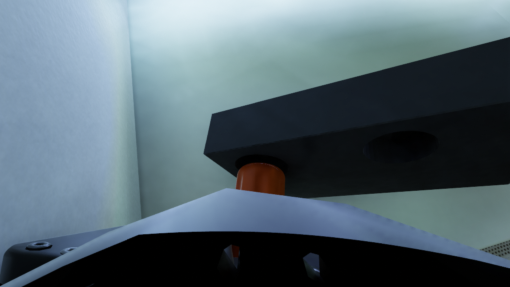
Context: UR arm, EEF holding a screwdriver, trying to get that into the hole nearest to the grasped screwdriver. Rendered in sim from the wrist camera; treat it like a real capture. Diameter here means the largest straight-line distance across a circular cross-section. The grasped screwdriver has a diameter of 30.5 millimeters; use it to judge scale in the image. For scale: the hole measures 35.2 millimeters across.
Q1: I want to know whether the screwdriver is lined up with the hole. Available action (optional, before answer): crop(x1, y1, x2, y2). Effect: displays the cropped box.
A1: crop(200, 110, 320, 230)
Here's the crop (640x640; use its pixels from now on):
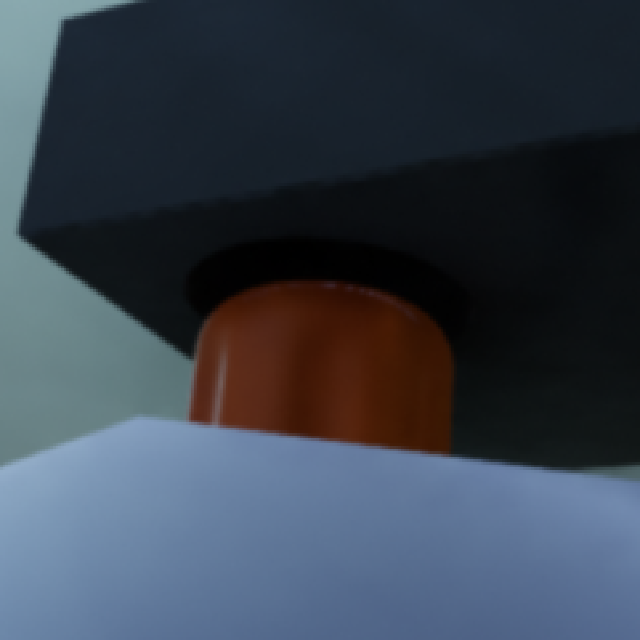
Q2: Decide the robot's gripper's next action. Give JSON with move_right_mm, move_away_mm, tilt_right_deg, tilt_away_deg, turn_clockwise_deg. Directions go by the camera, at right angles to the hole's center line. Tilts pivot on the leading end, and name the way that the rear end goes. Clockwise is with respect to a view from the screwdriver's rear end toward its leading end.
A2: {"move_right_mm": -0.1, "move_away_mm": -0.5, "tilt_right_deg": -1, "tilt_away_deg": 0, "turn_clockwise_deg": 0}
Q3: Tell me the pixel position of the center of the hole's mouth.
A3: (328,304)
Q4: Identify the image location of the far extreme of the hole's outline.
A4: (323,359)
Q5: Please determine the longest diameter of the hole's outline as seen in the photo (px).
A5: 291
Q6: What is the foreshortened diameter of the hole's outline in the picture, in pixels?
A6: 120
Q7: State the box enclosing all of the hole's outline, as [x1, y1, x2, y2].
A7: [184, 237, 473, 360]
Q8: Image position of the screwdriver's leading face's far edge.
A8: (323,365)
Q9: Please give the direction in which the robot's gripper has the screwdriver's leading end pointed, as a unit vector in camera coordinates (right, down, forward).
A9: [0.09, -0.87, 0.49]
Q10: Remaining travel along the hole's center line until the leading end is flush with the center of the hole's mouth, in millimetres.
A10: 2 mm
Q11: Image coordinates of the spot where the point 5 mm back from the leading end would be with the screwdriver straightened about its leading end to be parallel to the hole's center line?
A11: (323,360)
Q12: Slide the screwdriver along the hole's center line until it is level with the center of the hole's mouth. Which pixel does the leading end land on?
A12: (328,305)
